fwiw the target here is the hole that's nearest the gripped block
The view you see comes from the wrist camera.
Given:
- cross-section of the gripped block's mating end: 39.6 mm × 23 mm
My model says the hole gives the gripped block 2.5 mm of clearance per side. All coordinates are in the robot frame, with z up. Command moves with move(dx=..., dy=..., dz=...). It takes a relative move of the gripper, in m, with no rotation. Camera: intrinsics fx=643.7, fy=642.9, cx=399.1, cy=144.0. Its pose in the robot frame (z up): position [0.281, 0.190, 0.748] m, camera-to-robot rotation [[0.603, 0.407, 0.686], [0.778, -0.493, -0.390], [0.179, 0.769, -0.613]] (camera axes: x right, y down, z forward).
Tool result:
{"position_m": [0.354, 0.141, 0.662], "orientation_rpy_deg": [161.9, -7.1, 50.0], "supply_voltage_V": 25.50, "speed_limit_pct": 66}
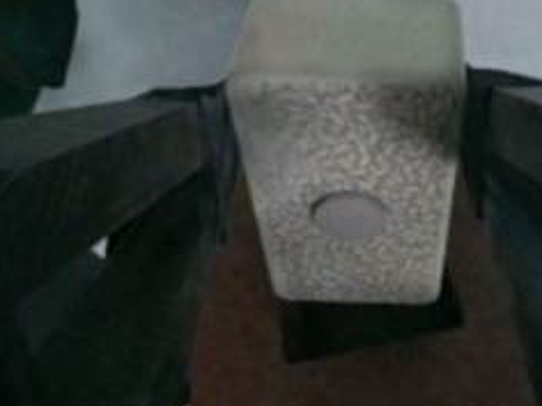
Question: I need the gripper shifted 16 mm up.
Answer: move(dx=0.000, dy=0.000, dz=0.016)

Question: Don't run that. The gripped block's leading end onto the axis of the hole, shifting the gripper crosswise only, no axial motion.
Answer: move(dx=0.000, dy=0.000, dz=0.006)
